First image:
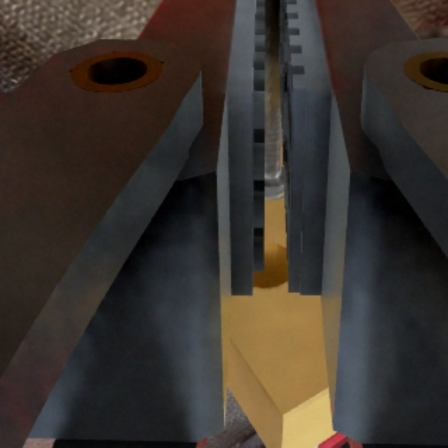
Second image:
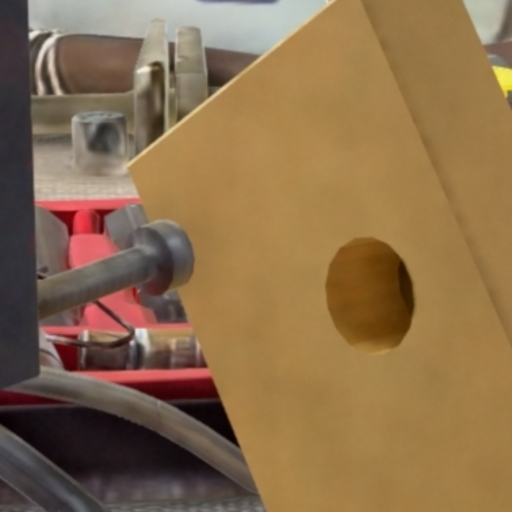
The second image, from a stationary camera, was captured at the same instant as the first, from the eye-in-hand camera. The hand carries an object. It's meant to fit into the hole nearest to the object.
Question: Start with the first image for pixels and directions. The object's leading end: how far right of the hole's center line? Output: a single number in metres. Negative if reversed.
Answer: 0.0005
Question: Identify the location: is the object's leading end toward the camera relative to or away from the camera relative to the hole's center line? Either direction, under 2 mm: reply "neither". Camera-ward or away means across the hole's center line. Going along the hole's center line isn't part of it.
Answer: Toward
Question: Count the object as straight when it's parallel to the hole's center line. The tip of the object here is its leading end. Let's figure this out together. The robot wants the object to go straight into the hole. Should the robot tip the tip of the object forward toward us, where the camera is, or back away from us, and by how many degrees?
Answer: Back away from us, 7 degrees.
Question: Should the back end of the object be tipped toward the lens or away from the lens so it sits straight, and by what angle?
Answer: Toward the lens, 7°
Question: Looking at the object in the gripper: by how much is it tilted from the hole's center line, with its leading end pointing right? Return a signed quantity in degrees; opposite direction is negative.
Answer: 1
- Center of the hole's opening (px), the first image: (265, 264)
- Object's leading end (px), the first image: (270, 193)
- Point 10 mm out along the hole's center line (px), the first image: (266, 229)
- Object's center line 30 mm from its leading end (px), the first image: (272, 35)
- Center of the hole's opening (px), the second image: (369, 295)
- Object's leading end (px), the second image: (176, 251)
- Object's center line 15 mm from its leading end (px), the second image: (58, 293)
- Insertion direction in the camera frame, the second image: [0.72, -0.15, 0.68]
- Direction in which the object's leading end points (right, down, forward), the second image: [0.70, -0.28, 0.66]
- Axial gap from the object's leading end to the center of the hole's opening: 0.0271 m
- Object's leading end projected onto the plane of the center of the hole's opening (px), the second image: (368, 216)
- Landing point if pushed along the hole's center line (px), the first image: (266, 297)
